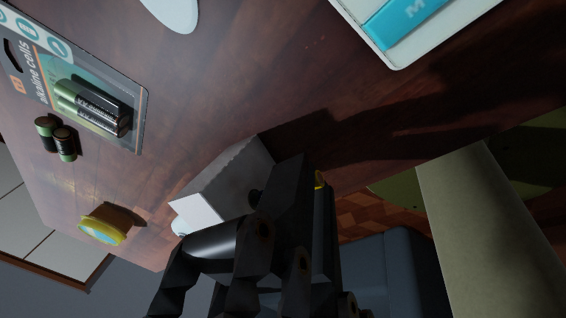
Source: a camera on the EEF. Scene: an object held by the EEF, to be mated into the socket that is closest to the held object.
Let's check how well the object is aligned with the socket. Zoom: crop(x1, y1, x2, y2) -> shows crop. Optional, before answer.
crop(210, 150, 310, 250)
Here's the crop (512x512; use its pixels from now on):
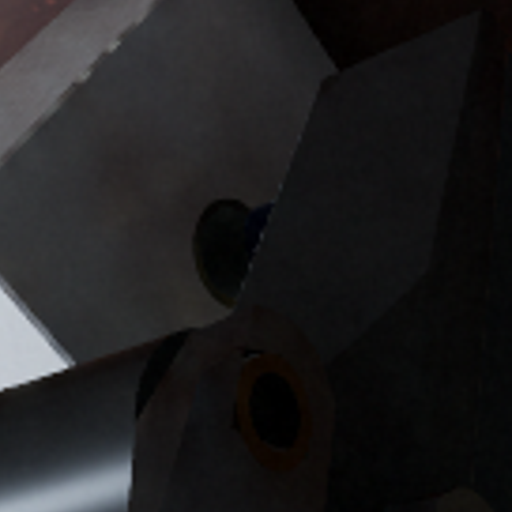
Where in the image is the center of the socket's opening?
(233, 252)
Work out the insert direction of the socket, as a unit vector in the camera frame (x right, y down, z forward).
[-0.79, 0.27, 0.55]
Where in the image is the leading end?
(260, 247)
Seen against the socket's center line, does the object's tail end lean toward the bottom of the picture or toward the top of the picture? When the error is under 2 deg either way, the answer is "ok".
Up
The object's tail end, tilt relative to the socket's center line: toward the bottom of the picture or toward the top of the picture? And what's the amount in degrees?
5 deg up
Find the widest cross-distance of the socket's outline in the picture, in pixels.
91
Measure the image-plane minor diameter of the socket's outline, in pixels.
62
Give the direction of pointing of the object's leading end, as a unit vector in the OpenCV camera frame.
[-0.81, 0.35, 0.48]
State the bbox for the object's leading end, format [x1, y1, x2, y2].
[235, 211, 284, 284]
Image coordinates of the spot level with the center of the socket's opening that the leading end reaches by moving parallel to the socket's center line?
(245, 251)
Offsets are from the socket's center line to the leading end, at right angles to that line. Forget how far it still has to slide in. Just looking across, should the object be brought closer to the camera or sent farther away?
closer
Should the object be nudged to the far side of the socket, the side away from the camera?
No
